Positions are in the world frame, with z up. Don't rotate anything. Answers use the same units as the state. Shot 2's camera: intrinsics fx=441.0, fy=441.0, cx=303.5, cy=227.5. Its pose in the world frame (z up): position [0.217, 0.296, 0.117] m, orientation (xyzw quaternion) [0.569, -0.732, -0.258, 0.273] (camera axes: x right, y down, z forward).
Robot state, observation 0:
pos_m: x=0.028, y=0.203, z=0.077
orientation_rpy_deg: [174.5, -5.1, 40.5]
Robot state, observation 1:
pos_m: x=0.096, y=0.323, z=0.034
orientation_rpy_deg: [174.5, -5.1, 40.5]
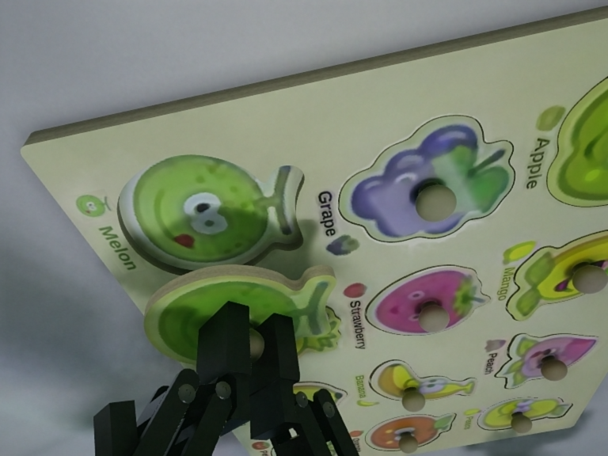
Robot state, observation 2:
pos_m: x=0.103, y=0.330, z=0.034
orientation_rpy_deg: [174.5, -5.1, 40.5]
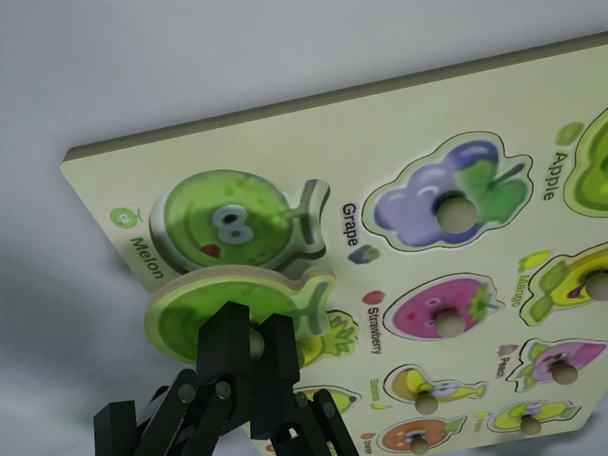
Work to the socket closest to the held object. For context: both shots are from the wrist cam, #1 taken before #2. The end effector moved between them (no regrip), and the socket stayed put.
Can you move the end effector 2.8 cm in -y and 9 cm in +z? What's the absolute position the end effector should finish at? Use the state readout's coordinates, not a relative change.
x=0.103, y=0.302, z=0.124

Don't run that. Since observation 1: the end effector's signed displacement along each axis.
x=0.007, y=0.007, z=0.000

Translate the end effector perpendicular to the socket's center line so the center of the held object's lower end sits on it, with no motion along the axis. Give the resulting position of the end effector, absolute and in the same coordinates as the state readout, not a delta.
x=0.115, y=0.326, z=0.034
